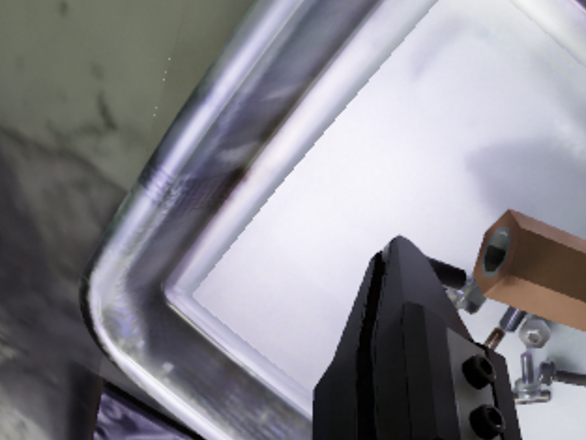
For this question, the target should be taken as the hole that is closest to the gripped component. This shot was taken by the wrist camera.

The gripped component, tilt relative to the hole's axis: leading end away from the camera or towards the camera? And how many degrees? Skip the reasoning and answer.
away, 12.5 degrees
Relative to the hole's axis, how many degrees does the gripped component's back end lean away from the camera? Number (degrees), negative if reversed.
-12.5
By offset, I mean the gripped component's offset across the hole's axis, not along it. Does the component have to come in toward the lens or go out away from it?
in
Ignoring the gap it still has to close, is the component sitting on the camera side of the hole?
No
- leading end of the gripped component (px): (460, 280)
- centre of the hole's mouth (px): (495, 251)
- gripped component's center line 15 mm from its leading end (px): (405, 259)
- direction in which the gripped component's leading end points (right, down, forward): [0.79, 0.36, 0.49]
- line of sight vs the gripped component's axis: 53.8 degrees
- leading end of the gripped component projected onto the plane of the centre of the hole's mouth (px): (473, 284)
